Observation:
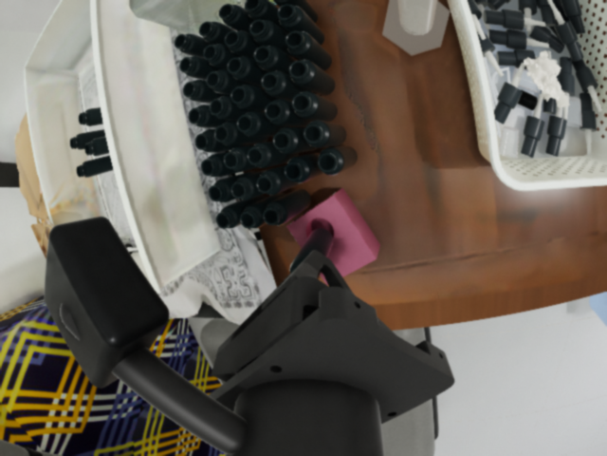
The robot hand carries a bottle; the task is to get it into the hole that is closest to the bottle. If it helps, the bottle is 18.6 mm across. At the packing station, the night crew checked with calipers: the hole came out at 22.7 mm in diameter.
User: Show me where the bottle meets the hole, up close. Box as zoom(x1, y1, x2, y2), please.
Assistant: zoom(270, 190, 370, 290)
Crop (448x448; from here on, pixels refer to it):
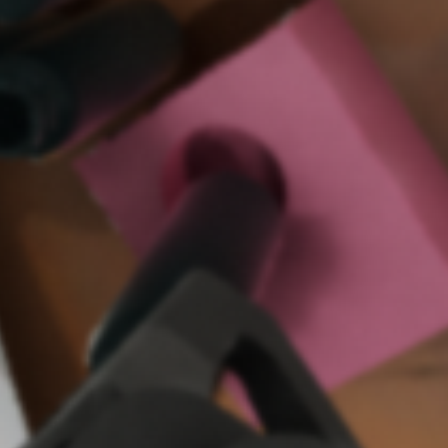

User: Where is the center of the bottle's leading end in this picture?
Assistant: [229, 222]

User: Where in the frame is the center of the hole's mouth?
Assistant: [222, 189]

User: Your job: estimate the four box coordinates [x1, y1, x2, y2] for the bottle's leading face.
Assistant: [176, 170, 284, 272]

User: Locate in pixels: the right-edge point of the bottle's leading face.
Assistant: [284, 226]

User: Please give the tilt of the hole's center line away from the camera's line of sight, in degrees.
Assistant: 24.1°

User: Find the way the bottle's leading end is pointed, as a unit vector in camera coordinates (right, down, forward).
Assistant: [0.25, -0.34, 0.91]

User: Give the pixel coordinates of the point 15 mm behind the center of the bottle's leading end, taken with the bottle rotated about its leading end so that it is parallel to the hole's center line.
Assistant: [203, 251]

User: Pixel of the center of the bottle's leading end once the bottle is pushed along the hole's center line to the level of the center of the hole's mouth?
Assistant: [238, 212]

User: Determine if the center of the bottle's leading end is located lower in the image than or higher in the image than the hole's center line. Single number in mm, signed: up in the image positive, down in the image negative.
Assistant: -4

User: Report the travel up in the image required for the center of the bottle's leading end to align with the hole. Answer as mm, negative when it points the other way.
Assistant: 4

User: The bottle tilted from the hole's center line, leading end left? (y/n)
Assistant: Yes

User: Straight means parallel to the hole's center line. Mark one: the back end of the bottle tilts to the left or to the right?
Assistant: right

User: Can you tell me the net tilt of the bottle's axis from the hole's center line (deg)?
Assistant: 5.7°
